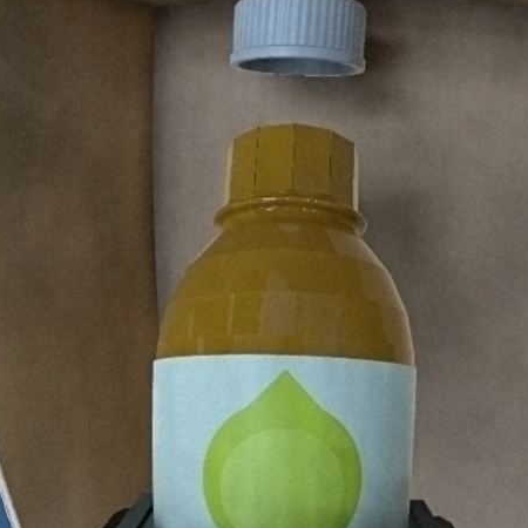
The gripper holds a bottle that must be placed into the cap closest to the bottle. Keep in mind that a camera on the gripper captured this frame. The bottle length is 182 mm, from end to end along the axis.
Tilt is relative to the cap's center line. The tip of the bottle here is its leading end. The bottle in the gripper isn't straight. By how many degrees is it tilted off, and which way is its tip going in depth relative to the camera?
27°, tip away from the camera

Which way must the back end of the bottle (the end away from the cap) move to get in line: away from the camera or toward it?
Away from the camera

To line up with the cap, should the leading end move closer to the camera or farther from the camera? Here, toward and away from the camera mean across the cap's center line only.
Farther

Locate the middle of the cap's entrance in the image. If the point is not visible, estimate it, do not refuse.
[297, 67]

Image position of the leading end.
[293, 153]

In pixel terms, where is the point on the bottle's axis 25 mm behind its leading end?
[289, 236]

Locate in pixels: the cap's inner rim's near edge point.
[297, 57]

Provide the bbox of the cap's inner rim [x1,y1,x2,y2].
[237, 57, 357, 75]

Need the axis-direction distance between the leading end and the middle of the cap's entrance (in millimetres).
29.0
